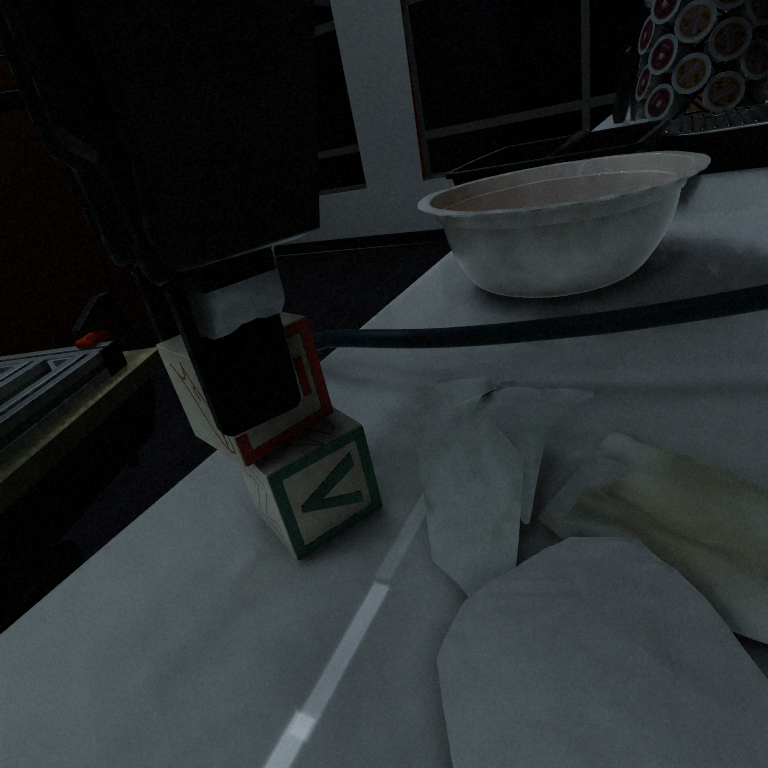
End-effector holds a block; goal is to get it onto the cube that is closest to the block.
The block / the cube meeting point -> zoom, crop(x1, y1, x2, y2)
crop(80, 340, 370, 630)
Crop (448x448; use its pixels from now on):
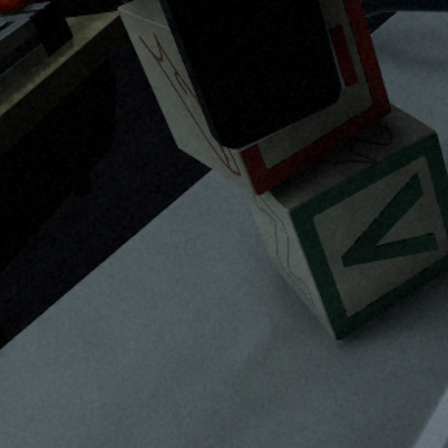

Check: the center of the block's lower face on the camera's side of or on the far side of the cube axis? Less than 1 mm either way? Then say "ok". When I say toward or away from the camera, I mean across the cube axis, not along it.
far side

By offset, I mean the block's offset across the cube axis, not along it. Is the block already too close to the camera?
No

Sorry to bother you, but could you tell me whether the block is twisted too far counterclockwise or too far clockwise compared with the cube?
Counterclockwise

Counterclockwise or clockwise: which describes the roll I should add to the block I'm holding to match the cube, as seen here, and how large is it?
Clockwise, 9°.
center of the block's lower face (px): (283, 130)
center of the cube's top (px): (327, 138)
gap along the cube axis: 1.7 mm
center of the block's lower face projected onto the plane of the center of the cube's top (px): (286, 138)
